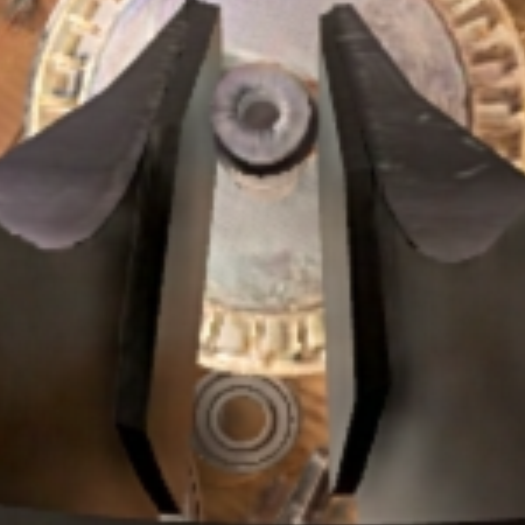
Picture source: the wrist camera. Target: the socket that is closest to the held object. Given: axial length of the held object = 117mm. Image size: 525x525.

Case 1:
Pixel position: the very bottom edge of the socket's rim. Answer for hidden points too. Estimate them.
x=274, y=173
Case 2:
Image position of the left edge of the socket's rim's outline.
x=218, y=118
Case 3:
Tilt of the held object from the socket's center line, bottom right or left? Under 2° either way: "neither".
Left
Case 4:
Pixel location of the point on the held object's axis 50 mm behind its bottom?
x=265, y=153
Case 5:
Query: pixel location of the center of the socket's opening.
x=274, y=117
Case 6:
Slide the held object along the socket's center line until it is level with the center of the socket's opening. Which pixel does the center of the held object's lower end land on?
x=274, y=176
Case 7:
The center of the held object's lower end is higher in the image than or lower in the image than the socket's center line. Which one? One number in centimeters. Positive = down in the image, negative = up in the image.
1.5
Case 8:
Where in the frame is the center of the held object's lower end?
x=267, y=171
